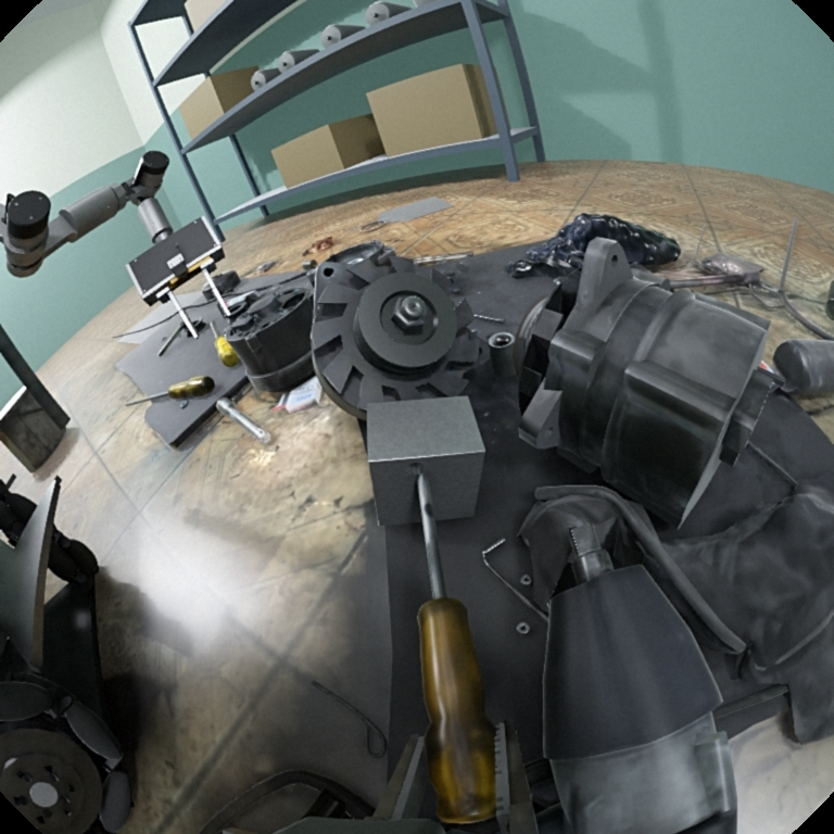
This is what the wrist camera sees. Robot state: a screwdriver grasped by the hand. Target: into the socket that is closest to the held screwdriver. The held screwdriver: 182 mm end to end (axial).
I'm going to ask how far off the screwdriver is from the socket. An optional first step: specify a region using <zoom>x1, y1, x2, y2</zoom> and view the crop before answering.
<zoom>360, 410, 470, 520</zoom>
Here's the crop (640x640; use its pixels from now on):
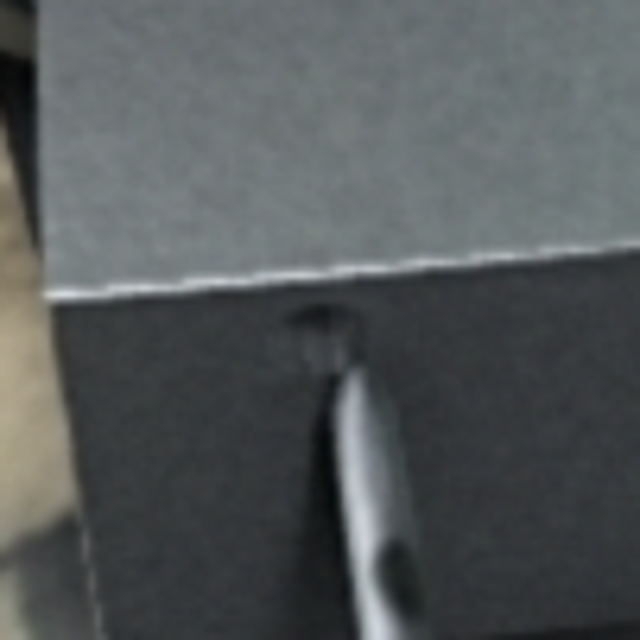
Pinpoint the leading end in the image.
[355, 353]
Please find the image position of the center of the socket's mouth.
[322, 340]
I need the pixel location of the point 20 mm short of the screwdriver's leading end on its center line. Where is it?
[377, 502]
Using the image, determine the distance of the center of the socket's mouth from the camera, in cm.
22.9 cm
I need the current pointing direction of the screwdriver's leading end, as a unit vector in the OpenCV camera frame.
[-0.09, -0.60, 0.79]
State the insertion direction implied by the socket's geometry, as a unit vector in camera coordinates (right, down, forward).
[-0.11, -0.66, 0.74]
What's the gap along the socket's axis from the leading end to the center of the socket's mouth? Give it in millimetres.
2.1 mm
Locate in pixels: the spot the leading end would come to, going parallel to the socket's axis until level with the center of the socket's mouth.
[353, 338]
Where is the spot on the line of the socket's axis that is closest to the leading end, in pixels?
[324, 356]
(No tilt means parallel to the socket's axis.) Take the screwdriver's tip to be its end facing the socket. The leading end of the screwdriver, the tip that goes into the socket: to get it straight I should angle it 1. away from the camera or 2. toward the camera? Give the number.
2
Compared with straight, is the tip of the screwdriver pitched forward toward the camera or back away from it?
The tip is pitched back away from the camera.
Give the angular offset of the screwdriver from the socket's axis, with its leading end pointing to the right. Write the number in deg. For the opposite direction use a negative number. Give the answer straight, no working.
0
